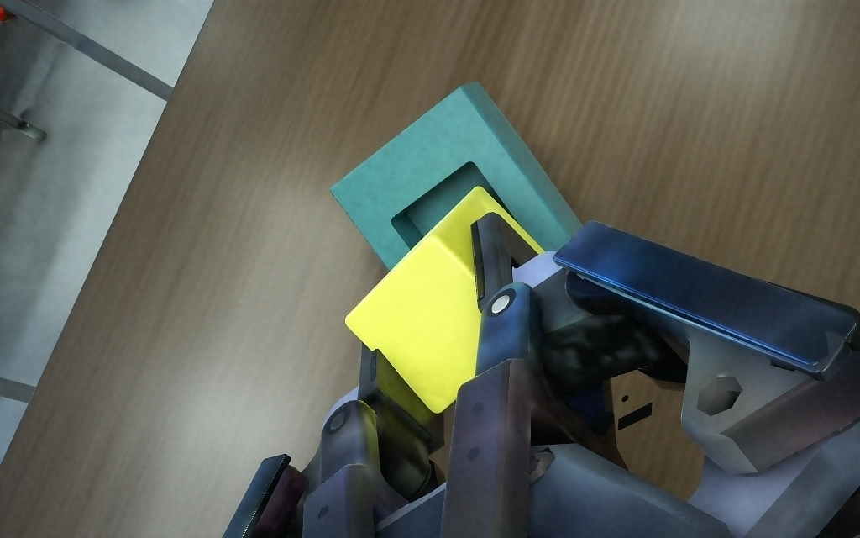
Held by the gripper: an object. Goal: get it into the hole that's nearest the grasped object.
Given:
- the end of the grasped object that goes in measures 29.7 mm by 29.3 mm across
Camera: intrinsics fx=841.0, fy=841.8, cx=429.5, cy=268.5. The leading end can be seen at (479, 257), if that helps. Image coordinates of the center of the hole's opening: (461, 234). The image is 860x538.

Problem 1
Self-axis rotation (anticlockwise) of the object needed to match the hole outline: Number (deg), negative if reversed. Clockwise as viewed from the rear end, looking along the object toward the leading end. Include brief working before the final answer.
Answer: Across its leading end, its midline runs from (442, 219) to (516, 295)
Matched to the hole, that would run from (447, 214) to (510, 299)
So it's rolled about 8° anticlockwise
Final answer: -8
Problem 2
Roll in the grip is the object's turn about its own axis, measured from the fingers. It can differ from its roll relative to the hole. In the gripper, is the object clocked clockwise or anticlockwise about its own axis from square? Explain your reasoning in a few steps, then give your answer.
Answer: Across its leading end, its midline runs from (442, 219) to (516, 295)
Square in the fingers, that would run from (446, 215) to (512, 298)
So it's rolled about 7° anticlockwise
Final answer: anticlockwise
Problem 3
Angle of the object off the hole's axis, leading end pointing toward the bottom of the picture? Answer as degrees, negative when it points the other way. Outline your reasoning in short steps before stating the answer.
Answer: Leading end at (479, 257)
50 mm back along its center line: (442, 315)
If it were straight, that would be at (441, 311)
The difference has a component of 3.6 px toward the bottom of the picture
At about 4.27 px/mm, that's 3.6 / 4.27 = 0.8 mm
Its rear end leans asin(0.8 / 50) = 1° that way, so its leading end points toward the top of the picture
Final answer: -1
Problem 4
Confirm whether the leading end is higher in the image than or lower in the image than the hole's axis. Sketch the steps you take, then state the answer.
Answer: Leading end at (479, 257), hole at (461, 234)
Gap along the axis ≈ 8.0 mm
Pushed straight in, it lands at (484, 250)
Its miss has a component of 15.0 px toward the bottom of the picture
Scale that way ≈ 3.38 px/mm
Offset = 15.0 / 3.38 = 4.4 mm
Final answer: lower
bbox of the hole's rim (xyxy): [388, 158, 536, 305]
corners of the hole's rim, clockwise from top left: (388, 220), (471, 158), (536, 248), (451, 305)
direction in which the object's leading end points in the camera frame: [0.22, -0.27, 0.94]
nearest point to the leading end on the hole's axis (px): (455, 240)
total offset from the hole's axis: 8.1 mm
